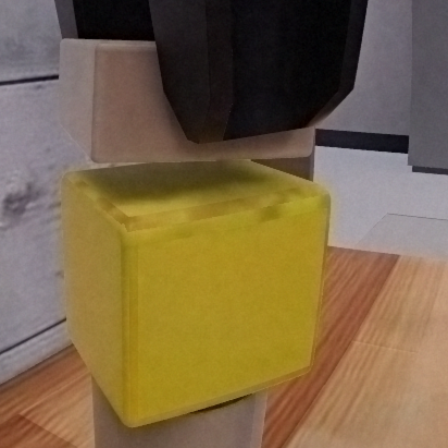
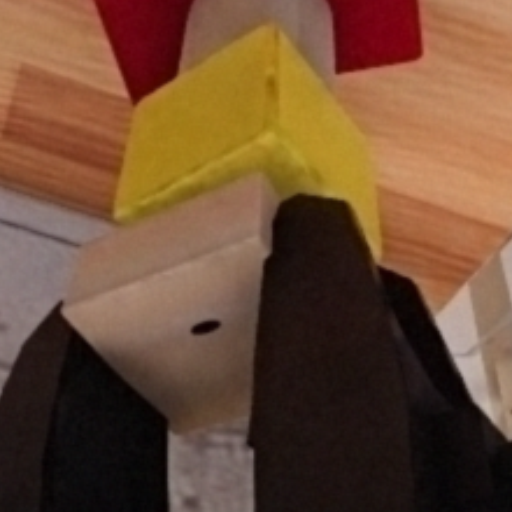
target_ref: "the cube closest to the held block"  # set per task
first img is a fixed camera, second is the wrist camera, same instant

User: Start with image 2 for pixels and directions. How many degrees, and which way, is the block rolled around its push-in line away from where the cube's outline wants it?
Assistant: 6° clockwise.
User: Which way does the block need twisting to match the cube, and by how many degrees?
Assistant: Counterclockwise, 6°
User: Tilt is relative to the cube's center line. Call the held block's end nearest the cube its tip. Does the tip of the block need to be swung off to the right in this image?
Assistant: No.
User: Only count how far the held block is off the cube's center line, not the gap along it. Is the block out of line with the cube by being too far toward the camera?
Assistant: No
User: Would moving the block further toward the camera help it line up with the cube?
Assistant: Yes
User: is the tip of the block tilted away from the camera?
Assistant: yes
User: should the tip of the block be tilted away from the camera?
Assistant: no
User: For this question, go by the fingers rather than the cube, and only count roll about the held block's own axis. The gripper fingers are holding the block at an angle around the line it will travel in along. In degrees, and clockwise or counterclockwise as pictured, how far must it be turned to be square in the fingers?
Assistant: 6 degrees, counterclockwise
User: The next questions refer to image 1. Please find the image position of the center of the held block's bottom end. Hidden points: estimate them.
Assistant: [172, 140]
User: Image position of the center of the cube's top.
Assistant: [188, 177]
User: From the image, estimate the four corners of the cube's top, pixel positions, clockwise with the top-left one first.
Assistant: [61, 165], [228, 148], [335, 186], [124, 222]
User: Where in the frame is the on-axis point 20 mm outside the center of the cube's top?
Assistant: [188, 32]
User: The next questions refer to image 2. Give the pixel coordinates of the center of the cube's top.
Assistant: [246, 242]
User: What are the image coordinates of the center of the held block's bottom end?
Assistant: [219, 278]
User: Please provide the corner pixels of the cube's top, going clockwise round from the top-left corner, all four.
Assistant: [108, 219], [270, 131], [383, 266], [227, 331]
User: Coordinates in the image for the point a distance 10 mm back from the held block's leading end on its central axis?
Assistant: [213, 328]
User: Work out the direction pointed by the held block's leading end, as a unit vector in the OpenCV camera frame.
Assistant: [0.13, -0.67, 0.73]
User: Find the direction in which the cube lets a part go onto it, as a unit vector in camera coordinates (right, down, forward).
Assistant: [0.10, -0.71, 0.70]
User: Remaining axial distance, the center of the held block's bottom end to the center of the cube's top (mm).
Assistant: 4.4 mm
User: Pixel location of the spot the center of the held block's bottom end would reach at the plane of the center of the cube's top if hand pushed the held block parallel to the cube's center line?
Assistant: [221, 256]
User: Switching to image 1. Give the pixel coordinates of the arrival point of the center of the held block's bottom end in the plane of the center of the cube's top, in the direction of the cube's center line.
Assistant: [172, 170]
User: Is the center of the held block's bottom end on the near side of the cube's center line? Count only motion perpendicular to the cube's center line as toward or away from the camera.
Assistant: no
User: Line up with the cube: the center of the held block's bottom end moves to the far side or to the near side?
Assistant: near side
